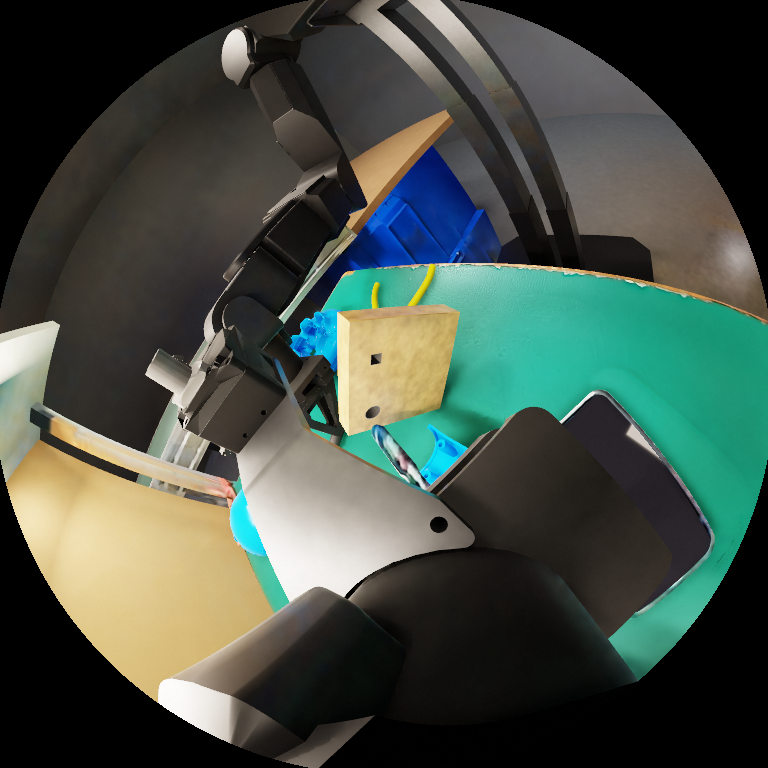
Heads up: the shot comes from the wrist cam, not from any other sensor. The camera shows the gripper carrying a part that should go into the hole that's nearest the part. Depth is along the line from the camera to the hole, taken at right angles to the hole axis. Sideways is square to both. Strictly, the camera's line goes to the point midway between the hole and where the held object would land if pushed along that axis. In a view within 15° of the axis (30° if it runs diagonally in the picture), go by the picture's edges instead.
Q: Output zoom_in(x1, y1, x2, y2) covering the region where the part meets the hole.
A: zoom_in(330, 380, 430, 480)
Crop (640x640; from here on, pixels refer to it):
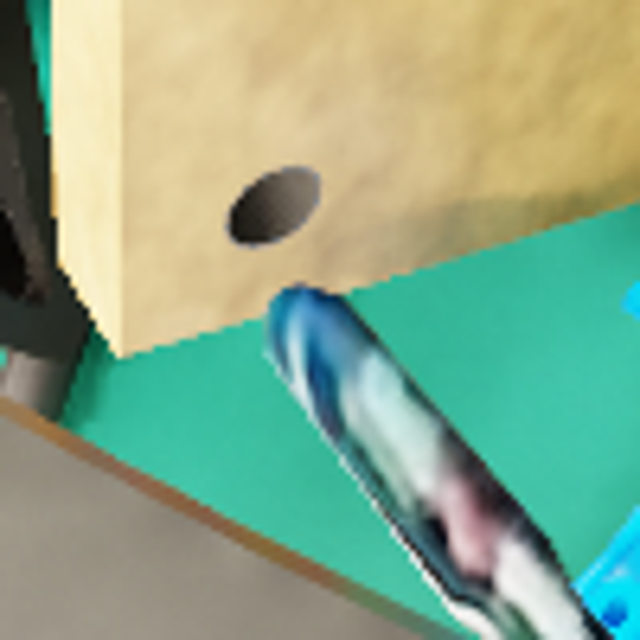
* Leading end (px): (286, 300)
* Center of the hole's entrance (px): (274, 207)
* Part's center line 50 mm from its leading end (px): (501, 574)
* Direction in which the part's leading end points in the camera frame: [-0.48, -0.48, 0.73]
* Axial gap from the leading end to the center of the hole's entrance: 10.7 mm
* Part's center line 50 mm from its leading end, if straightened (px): (496, 580)
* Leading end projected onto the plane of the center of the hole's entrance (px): (249, 250)
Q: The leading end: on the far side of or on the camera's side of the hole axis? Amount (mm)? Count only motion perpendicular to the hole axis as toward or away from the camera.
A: Far side, 3.7 mm
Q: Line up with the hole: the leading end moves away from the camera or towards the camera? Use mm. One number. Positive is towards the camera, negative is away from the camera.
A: 3.7
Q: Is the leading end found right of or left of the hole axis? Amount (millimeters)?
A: Left, 5.9 mm
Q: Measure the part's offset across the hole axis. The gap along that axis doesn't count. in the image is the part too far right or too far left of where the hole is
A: too far left
